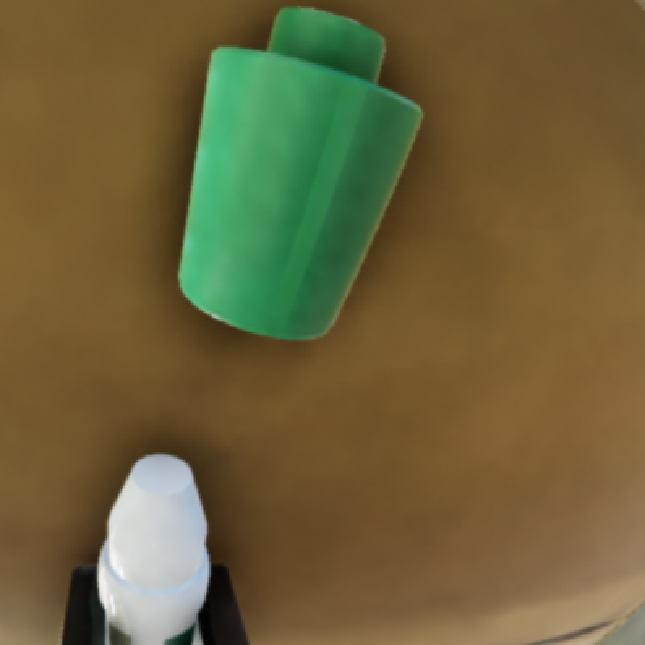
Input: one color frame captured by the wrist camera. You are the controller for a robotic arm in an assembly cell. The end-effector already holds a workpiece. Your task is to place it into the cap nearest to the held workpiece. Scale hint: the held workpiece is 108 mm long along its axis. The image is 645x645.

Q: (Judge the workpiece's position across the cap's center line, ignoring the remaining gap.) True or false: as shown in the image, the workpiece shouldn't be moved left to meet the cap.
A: True

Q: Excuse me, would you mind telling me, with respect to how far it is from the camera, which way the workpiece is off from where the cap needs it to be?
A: Too far from the camera

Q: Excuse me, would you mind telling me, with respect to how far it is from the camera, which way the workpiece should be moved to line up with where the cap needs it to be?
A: Nearer the camera

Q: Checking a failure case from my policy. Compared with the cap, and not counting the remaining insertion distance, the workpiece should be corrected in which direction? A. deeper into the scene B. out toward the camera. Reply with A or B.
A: B

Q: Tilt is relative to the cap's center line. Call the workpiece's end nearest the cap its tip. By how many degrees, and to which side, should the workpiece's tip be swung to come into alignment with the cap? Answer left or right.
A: 8 degrees, right

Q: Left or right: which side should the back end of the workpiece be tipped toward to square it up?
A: Left

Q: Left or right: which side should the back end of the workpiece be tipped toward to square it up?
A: Left
